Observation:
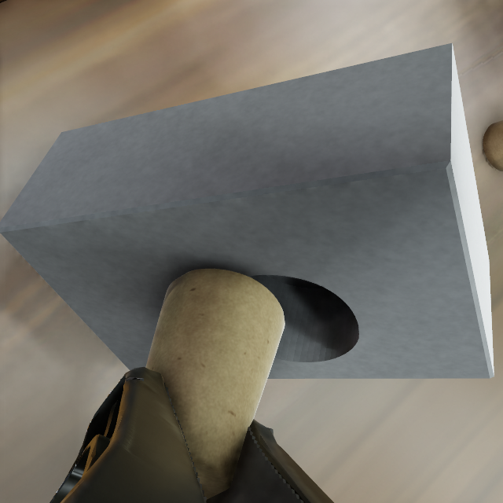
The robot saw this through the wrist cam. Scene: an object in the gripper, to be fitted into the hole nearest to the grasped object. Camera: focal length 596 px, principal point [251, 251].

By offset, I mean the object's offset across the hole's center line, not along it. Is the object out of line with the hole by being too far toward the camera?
Yes

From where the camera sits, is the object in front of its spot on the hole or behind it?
in front

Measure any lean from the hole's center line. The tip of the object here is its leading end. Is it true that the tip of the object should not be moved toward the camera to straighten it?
No

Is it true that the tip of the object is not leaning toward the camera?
Yes

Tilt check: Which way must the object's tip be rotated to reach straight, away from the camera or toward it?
The tip must be rotated 4.6° toward the camera.

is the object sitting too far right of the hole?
no

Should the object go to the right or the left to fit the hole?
It should go to the right.

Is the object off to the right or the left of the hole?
It's off to the left.
